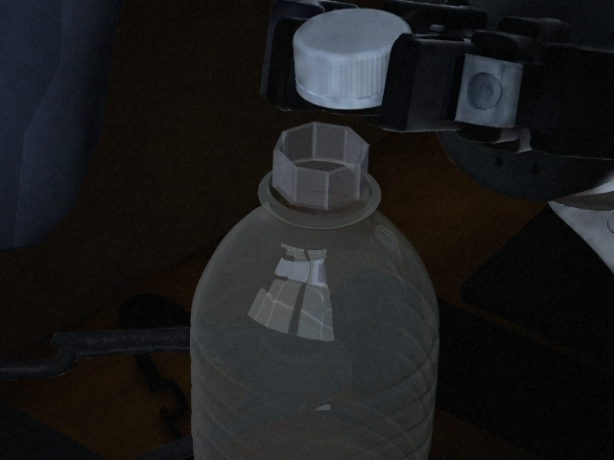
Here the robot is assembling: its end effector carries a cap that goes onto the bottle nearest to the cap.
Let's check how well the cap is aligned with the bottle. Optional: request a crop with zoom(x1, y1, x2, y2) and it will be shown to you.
zoom(140, 0, 440, 300)
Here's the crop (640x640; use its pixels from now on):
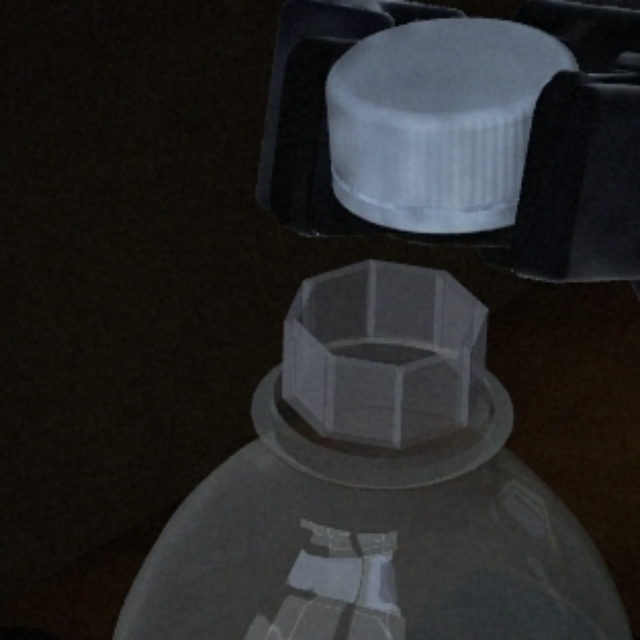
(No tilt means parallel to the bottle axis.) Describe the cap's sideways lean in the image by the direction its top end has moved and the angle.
Left, 6°
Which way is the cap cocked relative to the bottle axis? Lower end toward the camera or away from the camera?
toward
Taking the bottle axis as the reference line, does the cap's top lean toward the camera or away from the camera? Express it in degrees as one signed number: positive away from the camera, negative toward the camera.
6
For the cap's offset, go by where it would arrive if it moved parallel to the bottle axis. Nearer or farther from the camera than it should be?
farther
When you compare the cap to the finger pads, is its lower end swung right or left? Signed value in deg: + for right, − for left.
0
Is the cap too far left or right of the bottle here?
right
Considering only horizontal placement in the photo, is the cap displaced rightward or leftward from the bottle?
It's displaced rightward.
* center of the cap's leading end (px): [458, 177]
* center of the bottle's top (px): [386, 314]
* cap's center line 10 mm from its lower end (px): [453, 97]
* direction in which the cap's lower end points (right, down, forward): [0.07, 0.86, 0.50]
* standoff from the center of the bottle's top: 12.3 mm
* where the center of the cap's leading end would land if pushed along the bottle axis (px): [453, 269]
